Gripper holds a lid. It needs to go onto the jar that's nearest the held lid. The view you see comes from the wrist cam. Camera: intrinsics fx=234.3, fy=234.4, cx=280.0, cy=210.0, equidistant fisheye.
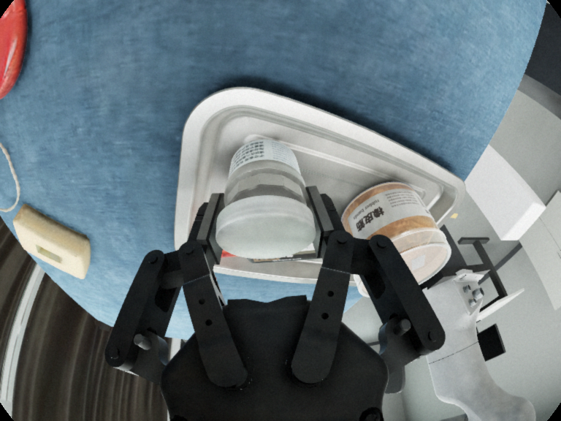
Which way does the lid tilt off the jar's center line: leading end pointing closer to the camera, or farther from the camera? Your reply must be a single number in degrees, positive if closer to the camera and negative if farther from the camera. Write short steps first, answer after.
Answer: If it were straight, the lid would be seen about 49° from end-on
It's seen about 61° from end-on
Its rear end leans 61 - 49 = 12° farther from the camera, so its leading end points closer to the camera
Final answer: 12

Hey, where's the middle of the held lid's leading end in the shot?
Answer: (265, 223)

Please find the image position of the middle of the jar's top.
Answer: (266, 216)

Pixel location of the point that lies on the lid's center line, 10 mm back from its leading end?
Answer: (266, 240)

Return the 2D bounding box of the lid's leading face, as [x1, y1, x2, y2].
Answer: [216, 195, 312, 243]

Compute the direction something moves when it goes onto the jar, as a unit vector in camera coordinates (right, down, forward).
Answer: [-0.08, -0.71, 0.69]

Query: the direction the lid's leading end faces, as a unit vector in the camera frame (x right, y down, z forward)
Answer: [-0.07, -0.84, 0.53]

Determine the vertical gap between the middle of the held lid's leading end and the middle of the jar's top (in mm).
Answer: 5.4 mm

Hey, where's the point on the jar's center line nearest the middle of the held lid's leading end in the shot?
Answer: (267, 223)

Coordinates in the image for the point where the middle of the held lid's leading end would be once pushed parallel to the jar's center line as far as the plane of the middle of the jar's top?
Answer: (264, 216)
